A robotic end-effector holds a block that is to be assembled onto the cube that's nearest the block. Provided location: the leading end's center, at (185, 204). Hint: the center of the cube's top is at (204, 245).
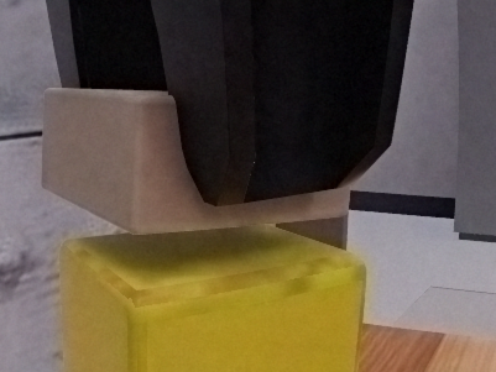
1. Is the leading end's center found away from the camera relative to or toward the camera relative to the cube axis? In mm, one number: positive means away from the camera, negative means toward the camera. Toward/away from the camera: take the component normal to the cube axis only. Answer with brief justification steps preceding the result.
Leading end at (185, 204), cube at (204, 245)
Gap along the axis ≈ 4.4 mm
Pushed straight on, it lands at (185, 237)
Its miss has a component of 8.2 px away from the camera
Scale that way ≈ 2.0 px/mm
Offset = 8.2 / 2.0 = 4.1 mm
=> 4.1
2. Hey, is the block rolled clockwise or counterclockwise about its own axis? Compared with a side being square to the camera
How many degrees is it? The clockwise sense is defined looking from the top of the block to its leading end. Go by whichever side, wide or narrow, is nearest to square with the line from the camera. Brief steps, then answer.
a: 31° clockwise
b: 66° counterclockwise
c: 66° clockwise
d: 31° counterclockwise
Across its leading end, its midline runs from (77, 209) to (276, 198)
Square to the camera, that would run from (71, 197) to (300, 208)
So it's rolled about 31° counterclockwise
=> d
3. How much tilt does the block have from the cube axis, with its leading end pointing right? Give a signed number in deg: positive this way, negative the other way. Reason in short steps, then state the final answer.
Leading end at (185, 204)
10 mm back along its center line: (189, 125)
If it were straight, that would be at (185, 125)
The difference has a component of 4.3 px right
At about 7.95 px/mm, that's 4.3 / 7.95 = 0.5 mm
Its top leans asin(0.5 / 10) = 3° that way, so its leading end points left
=> -3
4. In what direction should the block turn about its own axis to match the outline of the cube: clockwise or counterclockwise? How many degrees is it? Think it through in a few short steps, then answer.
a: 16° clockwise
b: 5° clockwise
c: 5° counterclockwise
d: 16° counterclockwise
Across its leading end, its midline runs from (77, 209) to (276, 198)
Matched to the cube, that would run from (73, 207) to (282, 200)
So it's rolled about 5° counterclockwise
=> b
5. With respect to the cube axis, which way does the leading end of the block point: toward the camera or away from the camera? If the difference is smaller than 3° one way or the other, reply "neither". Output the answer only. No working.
neither
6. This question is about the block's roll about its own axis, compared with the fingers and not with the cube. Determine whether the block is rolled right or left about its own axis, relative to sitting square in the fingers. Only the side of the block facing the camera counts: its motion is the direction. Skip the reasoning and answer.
right
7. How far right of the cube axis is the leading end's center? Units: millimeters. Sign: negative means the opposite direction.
-2.4
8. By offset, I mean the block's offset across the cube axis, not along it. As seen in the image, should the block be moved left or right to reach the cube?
Right
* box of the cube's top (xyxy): [59, 212, 371, 296]
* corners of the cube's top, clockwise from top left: (59, 232), (250, 212), (371, 255), (131, 296)
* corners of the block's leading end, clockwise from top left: (39, 189), (218, 183), (350, 217), (132, 237)
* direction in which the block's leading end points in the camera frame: [-0.04, 1.00, 0.06]
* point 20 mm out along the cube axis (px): (204, 80)
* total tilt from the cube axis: 3°
